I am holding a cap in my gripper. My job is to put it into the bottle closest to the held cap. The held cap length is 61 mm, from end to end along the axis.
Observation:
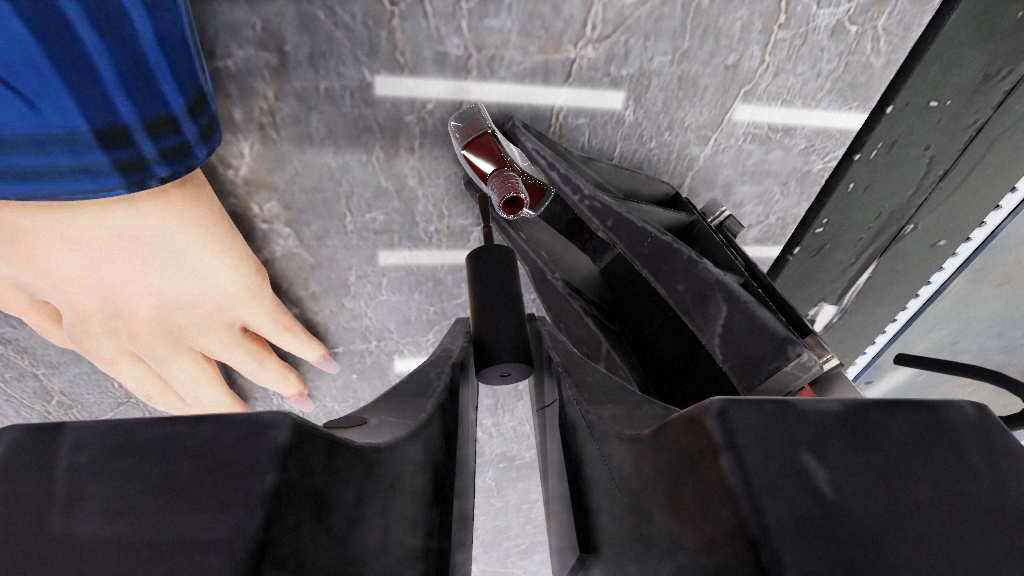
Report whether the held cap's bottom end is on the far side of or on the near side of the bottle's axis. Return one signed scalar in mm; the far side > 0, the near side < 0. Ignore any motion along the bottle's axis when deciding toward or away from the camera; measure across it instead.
-9
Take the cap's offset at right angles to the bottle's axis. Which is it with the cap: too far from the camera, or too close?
Too close to the camera, 9 mm.
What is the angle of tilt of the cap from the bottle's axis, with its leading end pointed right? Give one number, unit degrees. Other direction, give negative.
8
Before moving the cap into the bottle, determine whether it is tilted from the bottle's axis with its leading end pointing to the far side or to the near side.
Near side
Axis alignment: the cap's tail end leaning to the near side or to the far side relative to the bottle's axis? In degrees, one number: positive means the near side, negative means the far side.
-14
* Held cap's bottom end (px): (482, 194)
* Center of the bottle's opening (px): (513, 205)
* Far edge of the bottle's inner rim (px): (515, 214)
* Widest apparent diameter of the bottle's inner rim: 22 px
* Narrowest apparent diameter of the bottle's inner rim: 18 px
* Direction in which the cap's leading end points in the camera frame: [-0.12, -0.85, 0.52]
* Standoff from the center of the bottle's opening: 1 mm
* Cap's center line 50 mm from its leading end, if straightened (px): (515, 302)
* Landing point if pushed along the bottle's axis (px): (482, 192)
